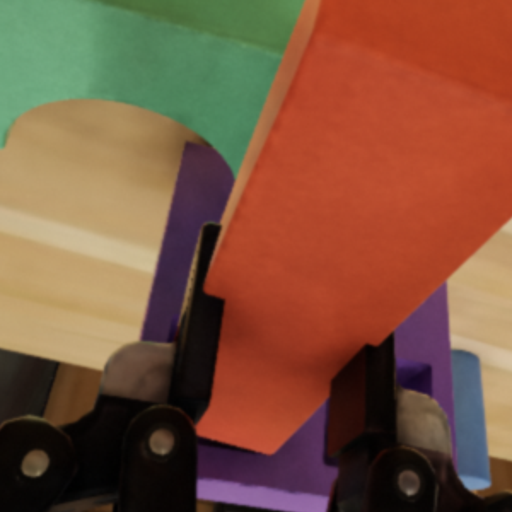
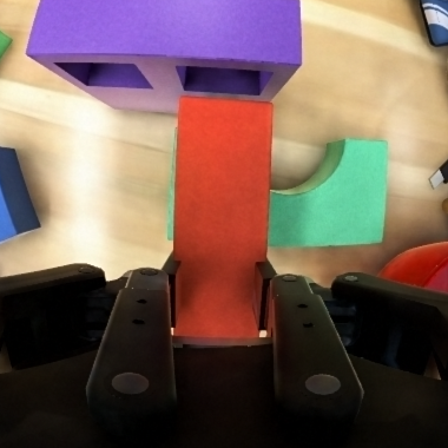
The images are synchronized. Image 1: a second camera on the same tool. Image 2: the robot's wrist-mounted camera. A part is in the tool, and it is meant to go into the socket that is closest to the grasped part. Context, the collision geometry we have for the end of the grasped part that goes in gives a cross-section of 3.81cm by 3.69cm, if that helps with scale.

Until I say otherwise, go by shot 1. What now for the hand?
Roll the part 6.0° counterclockwise, as seen from its tail end. Move the part 3.1 mm up in the image. Then guide it straight in.

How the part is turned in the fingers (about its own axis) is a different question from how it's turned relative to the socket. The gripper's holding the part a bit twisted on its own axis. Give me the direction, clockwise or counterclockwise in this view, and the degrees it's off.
Clockwise, 6.3°
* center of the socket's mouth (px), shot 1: [221, 381]
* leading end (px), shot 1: [228, 380]
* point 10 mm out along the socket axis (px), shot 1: [228, 372]
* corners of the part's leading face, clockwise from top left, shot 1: [188, 309], [295, 341], [272, 457], [152, 424]
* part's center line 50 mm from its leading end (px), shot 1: [270, 313]
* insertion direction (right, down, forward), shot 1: [-0.29, 0.53, 0.80]
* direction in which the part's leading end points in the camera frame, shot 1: [-0.29, 0.55, 0.79]
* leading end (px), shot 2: [221, 106]
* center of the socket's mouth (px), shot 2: [222, 82]
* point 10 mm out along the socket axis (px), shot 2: [221, 103]
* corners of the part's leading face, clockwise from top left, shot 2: [178, 94], [274, 101], [252, 115], [180, 110]
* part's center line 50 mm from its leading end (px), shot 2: [215, 219]
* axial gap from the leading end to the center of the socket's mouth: 11.8 mm
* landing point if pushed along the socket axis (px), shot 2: [222, 80]
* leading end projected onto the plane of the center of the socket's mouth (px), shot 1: [220, 391]

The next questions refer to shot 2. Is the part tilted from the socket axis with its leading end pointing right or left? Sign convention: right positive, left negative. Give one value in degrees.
-0.6
